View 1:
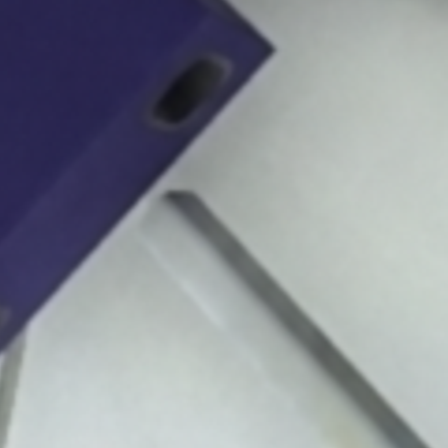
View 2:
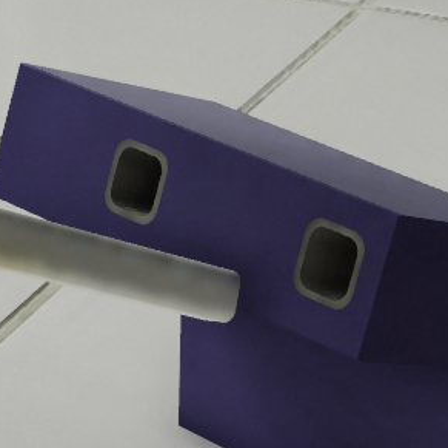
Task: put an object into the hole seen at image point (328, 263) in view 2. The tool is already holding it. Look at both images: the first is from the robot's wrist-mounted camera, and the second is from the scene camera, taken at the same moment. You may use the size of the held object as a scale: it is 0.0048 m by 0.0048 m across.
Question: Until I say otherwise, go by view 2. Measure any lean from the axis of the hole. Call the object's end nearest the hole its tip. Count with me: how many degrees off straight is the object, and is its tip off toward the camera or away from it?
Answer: 1.5 degrees, away from the camera.
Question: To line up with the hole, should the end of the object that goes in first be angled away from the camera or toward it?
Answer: toward
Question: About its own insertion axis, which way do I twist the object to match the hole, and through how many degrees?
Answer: Clockwise, through 13.5 degrees.
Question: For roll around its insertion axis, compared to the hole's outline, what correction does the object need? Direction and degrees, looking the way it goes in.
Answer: Clockwise 13.5°
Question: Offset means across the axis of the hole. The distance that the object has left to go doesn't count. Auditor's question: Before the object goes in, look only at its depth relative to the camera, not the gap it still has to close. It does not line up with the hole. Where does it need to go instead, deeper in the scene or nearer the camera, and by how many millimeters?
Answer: Nearer the camera, 10.5 mm
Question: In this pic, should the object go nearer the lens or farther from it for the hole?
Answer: Nearer
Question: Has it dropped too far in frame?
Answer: Yes
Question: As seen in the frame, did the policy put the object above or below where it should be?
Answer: Below
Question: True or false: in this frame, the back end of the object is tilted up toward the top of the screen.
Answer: True
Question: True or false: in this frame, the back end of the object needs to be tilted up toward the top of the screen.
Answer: False
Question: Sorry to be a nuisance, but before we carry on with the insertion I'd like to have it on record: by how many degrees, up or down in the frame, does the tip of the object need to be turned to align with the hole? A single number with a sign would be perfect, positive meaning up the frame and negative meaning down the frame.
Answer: +6.6°
